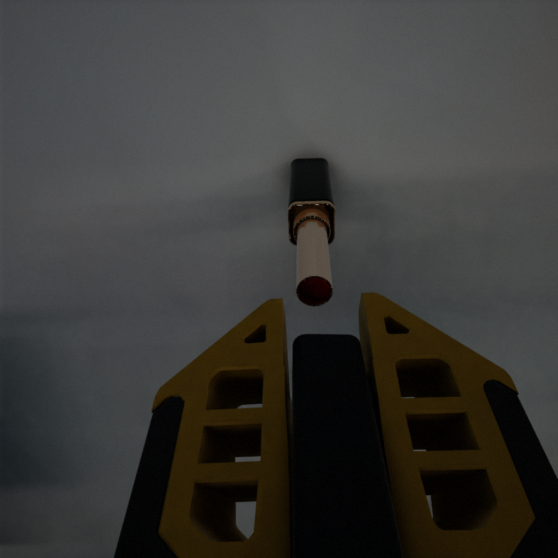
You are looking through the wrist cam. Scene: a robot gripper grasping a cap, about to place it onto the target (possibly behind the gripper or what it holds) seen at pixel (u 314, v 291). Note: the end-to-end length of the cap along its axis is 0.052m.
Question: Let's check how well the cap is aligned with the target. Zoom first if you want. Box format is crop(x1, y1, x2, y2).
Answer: crop(240, 248, 550, 558)
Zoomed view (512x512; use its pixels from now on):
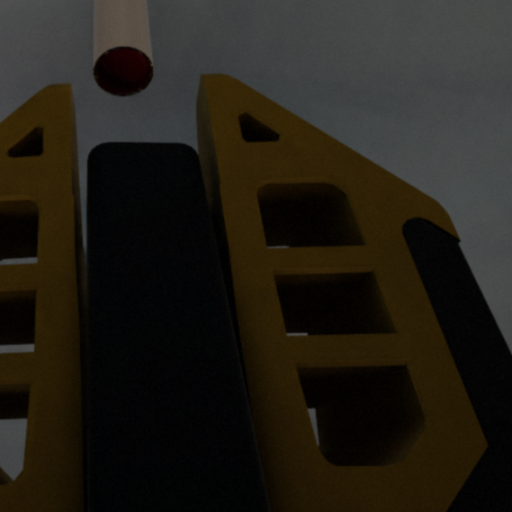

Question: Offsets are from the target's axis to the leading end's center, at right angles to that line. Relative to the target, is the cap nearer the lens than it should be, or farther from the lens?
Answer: Farther

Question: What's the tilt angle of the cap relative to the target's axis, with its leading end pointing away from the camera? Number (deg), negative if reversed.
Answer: +2

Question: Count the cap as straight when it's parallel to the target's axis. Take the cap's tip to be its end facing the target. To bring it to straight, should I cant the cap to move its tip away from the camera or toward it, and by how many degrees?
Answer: Tip toward the camera, 2°

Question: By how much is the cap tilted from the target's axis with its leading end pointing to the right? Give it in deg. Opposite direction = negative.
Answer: -1

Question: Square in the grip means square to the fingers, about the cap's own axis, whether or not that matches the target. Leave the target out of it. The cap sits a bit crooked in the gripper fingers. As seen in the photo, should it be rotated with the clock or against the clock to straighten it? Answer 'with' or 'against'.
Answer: against
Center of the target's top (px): [123, 72]
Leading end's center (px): [141, 187]
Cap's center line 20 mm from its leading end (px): [152, 298]
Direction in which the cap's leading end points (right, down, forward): [0.02, -0.49, 0.87]
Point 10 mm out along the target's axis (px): [125, 110]
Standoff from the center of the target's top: 19.4 mm
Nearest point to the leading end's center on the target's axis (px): [126, 152]
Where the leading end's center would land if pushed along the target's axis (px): [136, 104]
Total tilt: 3°
